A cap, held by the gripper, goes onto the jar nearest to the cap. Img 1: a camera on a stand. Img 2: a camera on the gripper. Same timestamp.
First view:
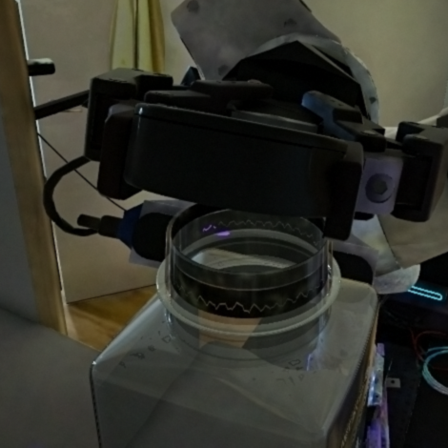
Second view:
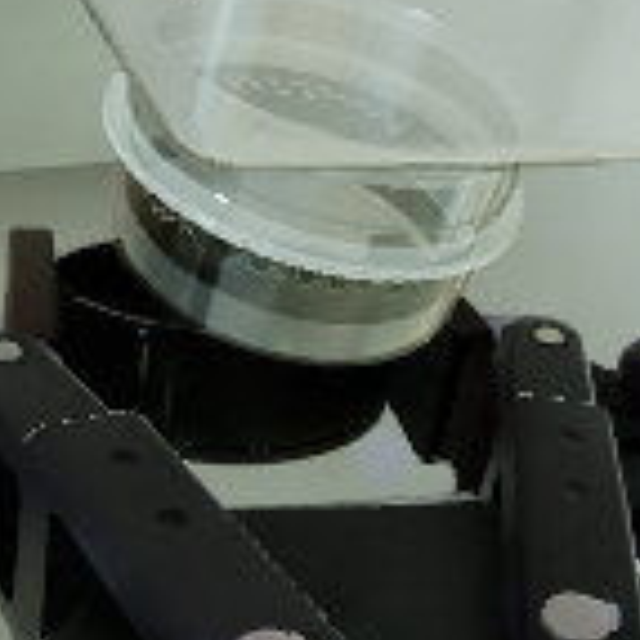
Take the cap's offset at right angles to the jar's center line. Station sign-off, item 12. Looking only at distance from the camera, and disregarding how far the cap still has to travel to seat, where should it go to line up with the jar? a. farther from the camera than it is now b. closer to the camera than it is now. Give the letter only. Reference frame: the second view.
b
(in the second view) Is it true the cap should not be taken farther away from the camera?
Yes
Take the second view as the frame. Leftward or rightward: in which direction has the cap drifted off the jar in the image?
Leftward
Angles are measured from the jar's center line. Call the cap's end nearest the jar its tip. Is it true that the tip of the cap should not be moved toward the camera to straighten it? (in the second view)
No
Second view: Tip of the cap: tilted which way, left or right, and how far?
12° to the left
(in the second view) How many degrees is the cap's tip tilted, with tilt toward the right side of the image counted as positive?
-12°
